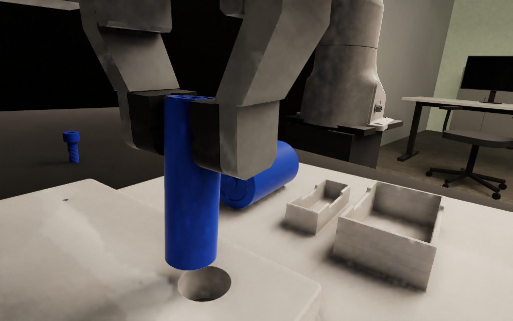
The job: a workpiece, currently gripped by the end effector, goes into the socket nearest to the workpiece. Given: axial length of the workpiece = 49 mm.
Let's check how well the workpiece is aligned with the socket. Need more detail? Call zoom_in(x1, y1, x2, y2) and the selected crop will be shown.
zoom_in(70, 71, 320, 321)
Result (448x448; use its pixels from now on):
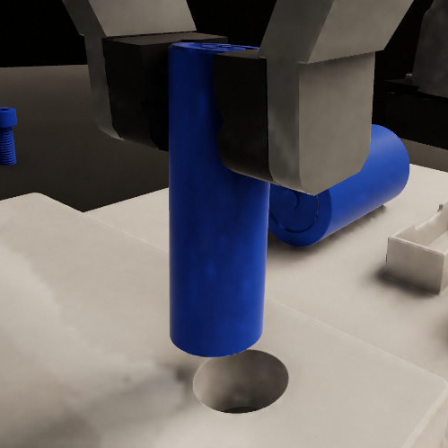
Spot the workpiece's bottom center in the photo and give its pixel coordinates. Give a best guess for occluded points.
[217, 331]
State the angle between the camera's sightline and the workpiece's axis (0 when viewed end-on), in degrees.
57°
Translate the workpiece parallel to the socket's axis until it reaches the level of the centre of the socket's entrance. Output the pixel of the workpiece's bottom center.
[217, 375]
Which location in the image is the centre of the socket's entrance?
[241, 378]
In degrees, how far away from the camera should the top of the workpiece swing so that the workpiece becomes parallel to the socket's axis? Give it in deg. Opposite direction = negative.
-1
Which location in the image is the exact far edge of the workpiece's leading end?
[218, 306]
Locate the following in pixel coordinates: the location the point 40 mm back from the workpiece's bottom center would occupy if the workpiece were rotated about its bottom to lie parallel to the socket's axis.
[215, 107]
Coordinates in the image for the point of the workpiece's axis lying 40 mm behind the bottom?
[222, 106]
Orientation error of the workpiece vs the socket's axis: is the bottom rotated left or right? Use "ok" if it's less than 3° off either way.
ok
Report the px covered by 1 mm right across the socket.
5.6
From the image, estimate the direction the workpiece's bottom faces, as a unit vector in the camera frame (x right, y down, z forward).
[-0.08, 0.96, 0.26]
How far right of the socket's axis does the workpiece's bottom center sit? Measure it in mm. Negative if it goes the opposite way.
-4
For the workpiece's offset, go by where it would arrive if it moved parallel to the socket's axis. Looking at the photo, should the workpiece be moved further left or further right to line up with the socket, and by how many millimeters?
Further right, 4 mm
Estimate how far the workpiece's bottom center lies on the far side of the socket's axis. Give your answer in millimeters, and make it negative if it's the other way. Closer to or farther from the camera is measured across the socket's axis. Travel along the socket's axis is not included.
1
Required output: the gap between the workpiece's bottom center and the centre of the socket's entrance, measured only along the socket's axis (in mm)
9 mm
